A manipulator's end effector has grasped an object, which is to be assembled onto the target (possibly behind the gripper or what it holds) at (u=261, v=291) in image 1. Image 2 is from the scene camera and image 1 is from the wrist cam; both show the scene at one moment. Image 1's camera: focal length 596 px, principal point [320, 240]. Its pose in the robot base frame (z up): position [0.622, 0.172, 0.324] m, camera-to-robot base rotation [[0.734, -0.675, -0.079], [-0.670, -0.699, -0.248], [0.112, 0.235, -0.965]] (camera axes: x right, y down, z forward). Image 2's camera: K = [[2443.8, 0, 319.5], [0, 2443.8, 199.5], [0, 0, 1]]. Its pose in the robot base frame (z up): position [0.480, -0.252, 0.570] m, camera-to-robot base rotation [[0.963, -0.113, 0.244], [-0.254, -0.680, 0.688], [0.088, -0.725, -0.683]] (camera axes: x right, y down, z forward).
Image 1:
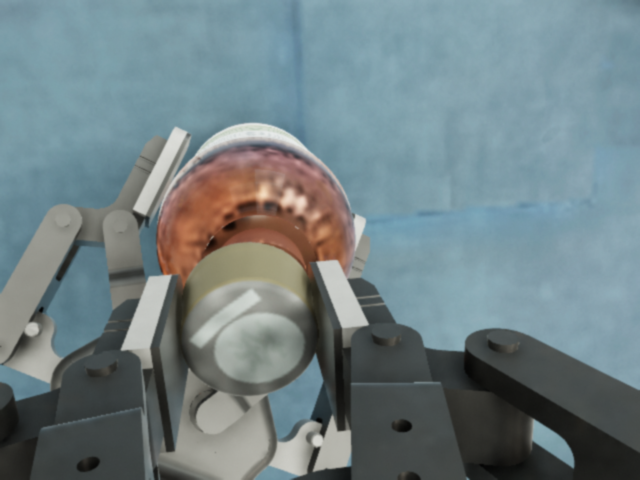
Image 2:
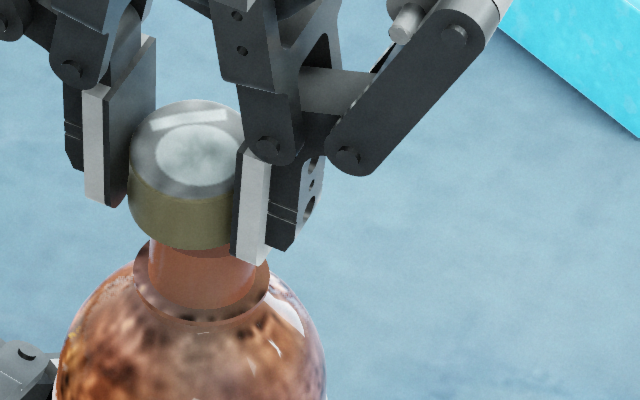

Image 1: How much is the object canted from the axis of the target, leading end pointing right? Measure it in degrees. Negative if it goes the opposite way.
-1

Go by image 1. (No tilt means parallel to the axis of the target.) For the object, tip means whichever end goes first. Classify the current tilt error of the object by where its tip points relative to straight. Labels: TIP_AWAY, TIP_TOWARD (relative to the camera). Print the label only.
TIP_TOWARD

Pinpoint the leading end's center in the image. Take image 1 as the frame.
[248, 301]

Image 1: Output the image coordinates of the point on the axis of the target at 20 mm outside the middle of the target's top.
[262, 321]

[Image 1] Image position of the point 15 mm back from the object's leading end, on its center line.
[250, 335]

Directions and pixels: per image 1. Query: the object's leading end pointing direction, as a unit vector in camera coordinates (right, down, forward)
[-0.13, -0.39, 0.91]

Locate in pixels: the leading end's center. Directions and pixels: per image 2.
[195, 196]

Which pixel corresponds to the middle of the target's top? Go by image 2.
[206, 219]

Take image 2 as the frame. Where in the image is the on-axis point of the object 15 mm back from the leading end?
[194, 155]

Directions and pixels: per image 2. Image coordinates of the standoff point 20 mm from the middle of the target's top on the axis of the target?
[211, 155]

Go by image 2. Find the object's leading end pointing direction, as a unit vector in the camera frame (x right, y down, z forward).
[-0.03, 0.61, 0.79]

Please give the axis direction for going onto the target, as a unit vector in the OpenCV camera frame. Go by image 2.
[-0.09, 0.72, 0.68]

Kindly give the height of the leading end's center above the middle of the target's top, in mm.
5.9 mm

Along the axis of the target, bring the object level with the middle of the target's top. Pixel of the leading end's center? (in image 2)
[194, 215]

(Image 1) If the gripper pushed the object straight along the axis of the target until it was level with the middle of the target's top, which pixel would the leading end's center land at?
[248, 293]

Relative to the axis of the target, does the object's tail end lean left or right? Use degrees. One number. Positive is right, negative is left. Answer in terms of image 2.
-3

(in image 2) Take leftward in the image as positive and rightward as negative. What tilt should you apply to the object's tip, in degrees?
3°
